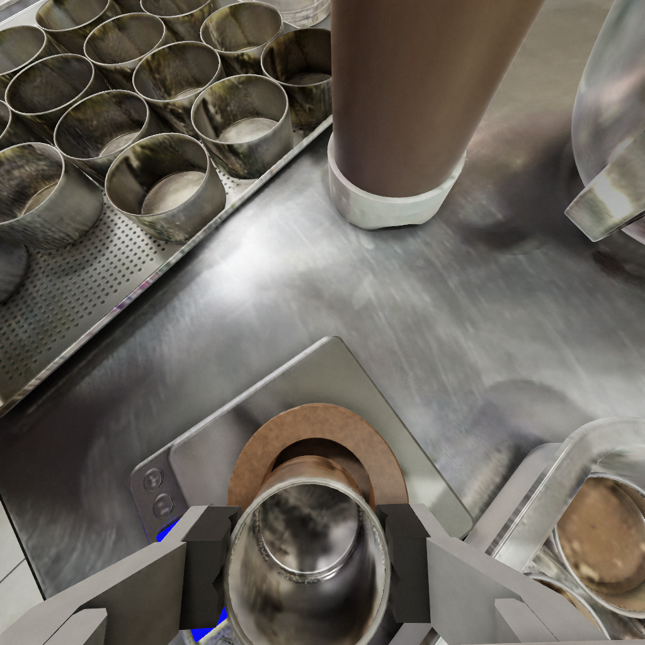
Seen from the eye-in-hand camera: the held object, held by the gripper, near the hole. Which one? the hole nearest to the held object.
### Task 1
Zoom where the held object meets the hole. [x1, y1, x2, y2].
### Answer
[160, 350, 400, 590]
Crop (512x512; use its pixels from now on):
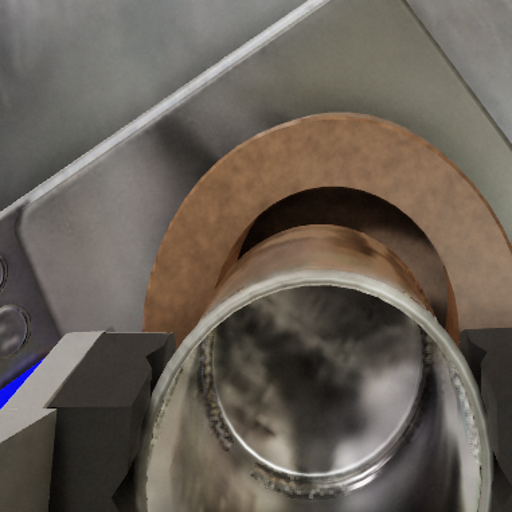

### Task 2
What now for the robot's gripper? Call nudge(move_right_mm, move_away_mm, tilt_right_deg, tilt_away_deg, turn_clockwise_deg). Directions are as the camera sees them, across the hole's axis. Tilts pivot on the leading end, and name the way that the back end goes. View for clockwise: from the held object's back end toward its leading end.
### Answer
nudge(1.5, -2.8, -7, -5, 0)
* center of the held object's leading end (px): (318, 349)
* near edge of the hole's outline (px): (360, 189)
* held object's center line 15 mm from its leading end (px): (316, 416)
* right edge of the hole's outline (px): (457, 360)
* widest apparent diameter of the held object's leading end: 269 px
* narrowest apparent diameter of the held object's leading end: 236 px
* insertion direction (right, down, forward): [0.06, 0.28, 0.96]
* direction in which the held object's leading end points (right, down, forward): [-0.04, 0.18, 0.98]
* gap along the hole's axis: 3.4 mm
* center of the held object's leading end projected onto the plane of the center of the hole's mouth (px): (320, 339)
